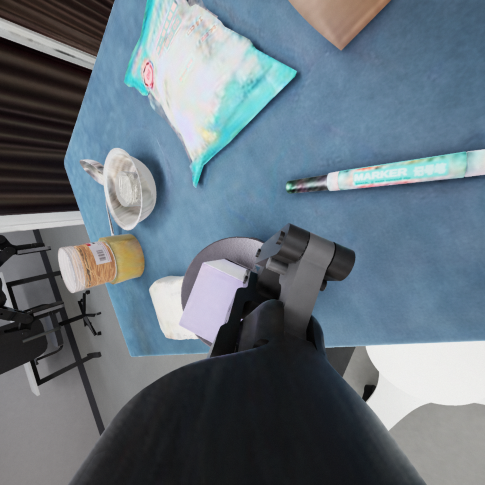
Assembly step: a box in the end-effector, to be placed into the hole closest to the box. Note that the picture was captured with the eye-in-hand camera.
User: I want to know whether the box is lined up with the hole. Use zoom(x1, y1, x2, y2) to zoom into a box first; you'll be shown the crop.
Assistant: zoom(160, 250, 300, 390)
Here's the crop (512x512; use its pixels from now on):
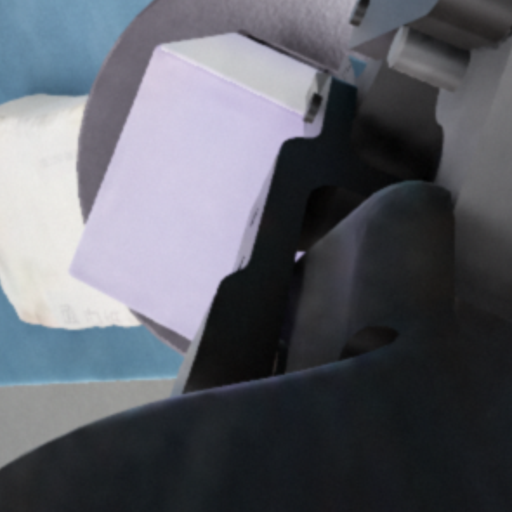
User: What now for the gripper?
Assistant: Swing the box's back end 11° right and 8° up in the image, pivoting on its leading end. Then slide it straight in.
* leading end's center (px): (282, 163)
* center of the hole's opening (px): (285, 158)
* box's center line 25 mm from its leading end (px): (254, 186)
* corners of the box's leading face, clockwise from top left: (233, 30), (413, 112), (333, 300), (160, 210)
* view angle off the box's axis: 19°
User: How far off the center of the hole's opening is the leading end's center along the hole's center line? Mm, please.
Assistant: Can't tell exactly when looking along the axis: about 0 to 23 mm. A side view would help.
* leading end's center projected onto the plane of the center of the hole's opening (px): (284, 160)
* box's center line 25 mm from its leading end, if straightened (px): (275, 170)
